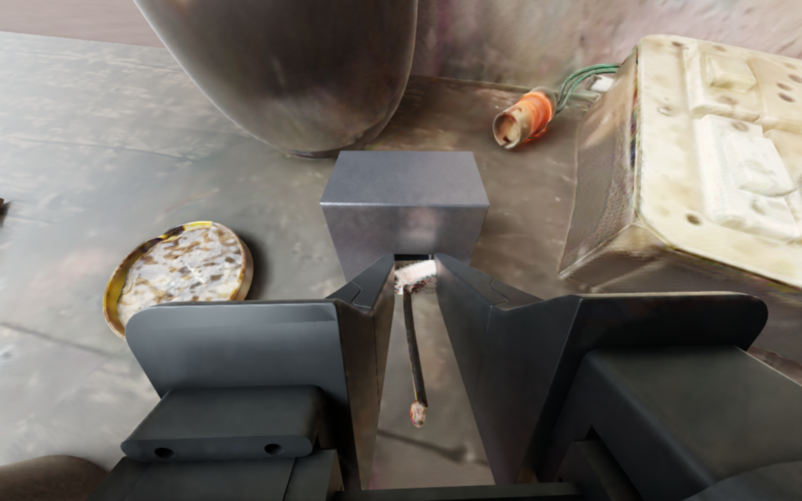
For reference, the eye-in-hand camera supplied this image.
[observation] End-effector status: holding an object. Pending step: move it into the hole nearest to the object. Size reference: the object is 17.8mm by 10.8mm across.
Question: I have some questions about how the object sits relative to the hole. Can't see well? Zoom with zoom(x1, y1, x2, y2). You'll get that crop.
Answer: zoom(220, 150, 530, 460)
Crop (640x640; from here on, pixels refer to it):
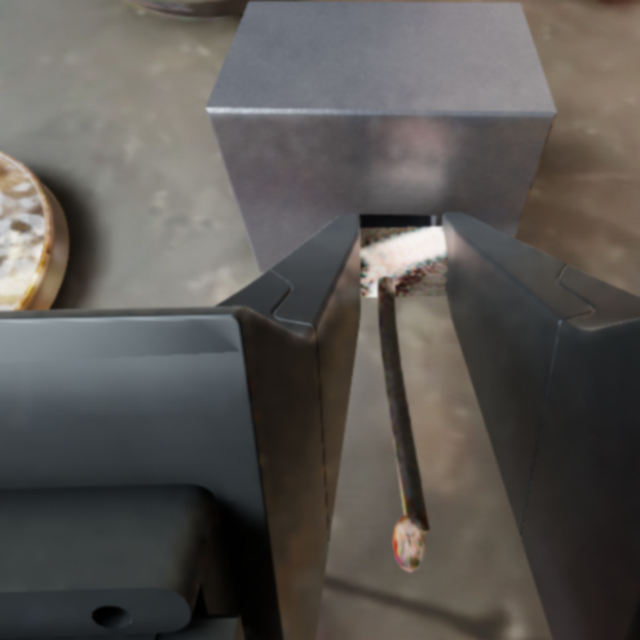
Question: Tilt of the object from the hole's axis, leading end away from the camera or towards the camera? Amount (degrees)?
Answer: Away, 4°
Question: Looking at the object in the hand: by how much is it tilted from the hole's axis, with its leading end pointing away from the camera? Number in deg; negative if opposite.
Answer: 4
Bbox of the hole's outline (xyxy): [355, 214, 436, 245]
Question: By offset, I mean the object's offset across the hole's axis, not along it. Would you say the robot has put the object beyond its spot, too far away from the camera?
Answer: No
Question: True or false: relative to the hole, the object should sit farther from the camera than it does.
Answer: True
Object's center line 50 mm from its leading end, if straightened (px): (403, 508)
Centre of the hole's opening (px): (395, 230)
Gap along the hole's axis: 0.87 cm
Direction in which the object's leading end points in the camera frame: [0.02, -0.70, 0.72]
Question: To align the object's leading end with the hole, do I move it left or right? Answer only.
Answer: Left
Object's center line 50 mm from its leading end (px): (408, 502)
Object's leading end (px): (402, 243)
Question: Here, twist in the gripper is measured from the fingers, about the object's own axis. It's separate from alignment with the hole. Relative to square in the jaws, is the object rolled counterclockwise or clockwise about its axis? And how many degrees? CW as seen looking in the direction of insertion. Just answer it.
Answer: Counterclockwise, 3°
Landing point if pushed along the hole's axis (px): (401, 213)
